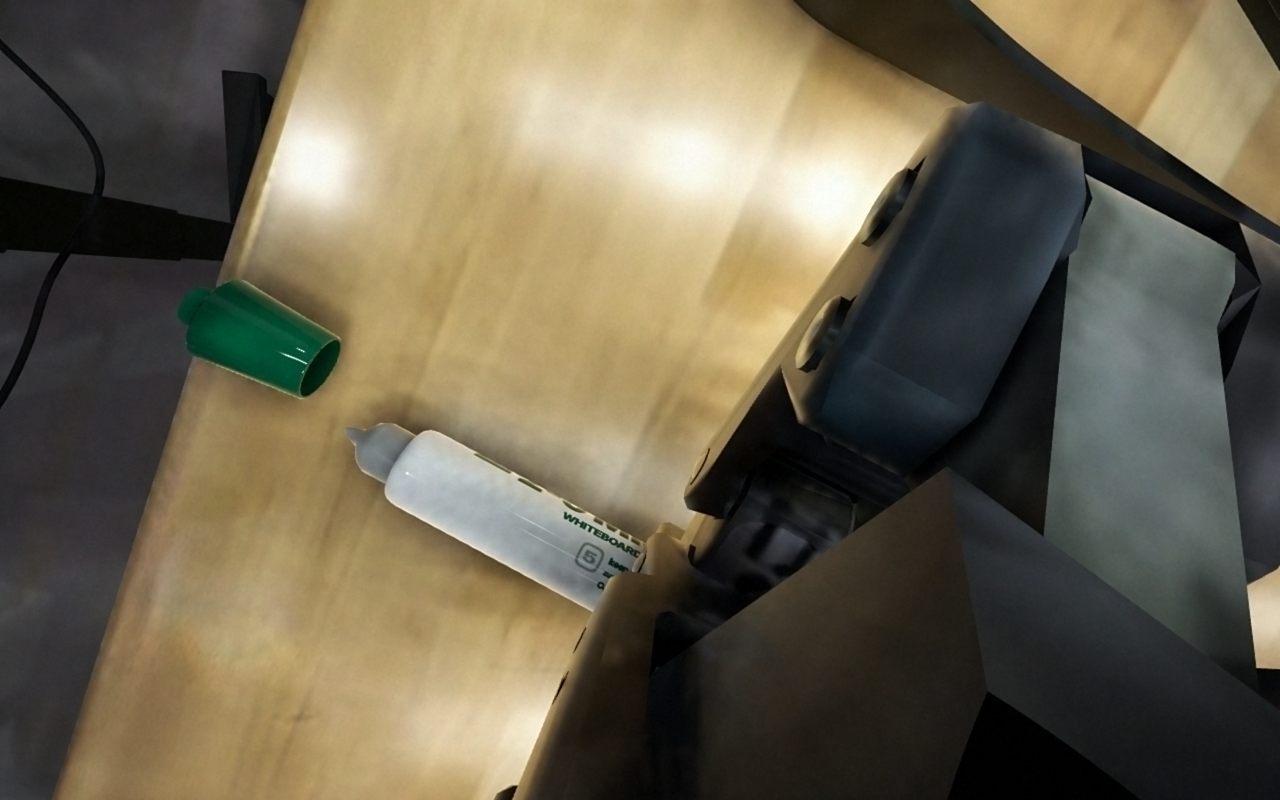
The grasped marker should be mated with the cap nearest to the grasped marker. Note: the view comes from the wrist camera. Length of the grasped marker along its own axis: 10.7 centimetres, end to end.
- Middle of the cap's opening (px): (320, 368)
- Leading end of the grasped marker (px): (346, 429)
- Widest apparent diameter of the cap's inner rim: 66 px
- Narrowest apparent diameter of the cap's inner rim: 21 px
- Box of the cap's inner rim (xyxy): [300, 340, 340, 396]
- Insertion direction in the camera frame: [-0.87, -0.47, -0.17]
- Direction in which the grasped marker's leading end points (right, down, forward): [-0.88, -0.48, -0.01]
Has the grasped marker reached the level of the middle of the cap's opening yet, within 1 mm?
No
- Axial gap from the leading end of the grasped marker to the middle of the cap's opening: 10.3 mm
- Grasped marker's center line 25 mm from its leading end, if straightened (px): (453, 481)
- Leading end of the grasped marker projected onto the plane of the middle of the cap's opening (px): (299, 407)
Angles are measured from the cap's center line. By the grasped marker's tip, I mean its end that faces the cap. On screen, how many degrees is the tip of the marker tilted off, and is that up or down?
2°, up
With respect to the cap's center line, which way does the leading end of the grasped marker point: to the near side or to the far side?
Far side
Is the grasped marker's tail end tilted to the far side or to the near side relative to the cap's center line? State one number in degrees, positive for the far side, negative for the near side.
-9
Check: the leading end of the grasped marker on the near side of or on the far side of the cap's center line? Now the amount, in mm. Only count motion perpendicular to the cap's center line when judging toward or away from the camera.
2.1 mm to the far side
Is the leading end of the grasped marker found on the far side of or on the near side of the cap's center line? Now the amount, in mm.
2.1 mm to the far side
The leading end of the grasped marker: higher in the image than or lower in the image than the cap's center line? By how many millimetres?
9.2 mm lower
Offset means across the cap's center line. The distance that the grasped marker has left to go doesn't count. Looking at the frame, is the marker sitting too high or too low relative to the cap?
Too low
